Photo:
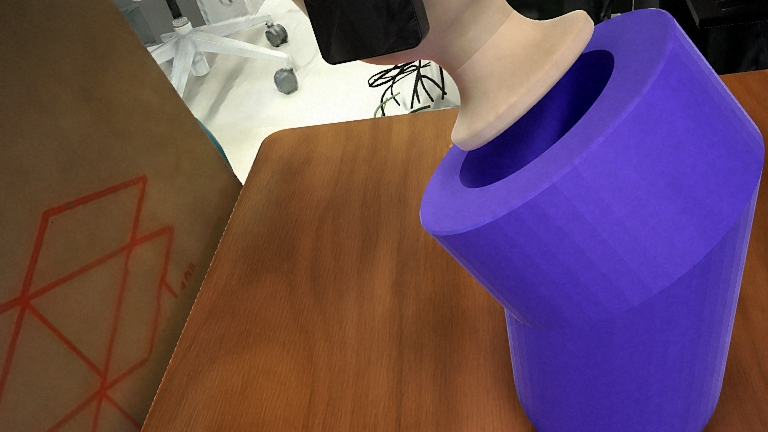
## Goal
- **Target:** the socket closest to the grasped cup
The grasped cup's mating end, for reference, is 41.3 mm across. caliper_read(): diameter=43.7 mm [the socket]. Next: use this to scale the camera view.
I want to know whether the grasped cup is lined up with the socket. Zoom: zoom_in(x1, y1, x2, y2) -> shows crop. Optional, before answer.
zoom_in(340, 0, 660, 320)
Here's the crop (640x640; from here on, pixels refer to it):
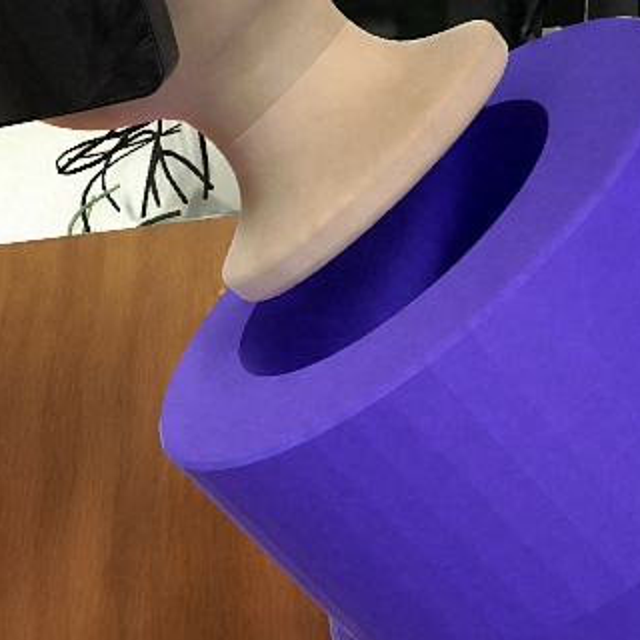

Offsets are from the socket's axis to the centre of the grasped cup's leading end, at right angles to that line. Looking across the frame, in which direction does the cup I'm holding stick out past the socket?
To the right.

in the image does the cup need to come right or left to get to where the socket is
left

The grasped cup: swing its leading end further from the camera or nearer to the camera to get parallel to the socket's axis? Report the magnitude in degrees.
6° further

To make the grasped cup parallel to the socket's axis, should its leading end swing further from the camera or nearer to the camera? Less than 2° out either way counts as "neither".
further

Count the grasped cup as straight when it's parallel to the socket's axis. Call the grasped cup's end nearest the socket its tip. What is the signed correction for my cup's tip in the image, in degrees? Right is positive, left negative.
-3°

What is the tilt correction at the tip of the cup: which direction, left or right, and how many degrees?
Left, 3°

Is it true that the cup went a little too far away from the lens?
Yes

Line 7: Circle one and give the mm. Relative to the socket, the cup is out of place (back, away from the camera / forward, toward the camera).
Back, away from the camera, 5.9 mm
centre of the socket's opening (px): x=383, y=236
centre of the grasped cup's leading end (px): x=373, y=178
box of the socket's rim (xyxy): [238, 99, 549, 376]
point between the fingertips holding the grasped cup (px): x=144, y=59
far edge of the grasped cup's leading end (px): x=353, y=157
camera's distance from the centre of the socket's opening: 15.9 cm
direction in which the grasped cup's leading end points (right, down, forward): [0.72, 0.67, 0.16]
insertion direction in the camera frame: [0.69, 0.67, 0.27]
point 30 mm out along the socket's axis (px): x=208, y=40
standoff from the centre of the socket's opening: 4.3 mm
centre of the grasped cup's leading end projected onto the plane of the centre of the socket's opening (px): x=396, y=204
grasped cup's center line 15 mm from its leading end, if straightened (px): x=289, y=83
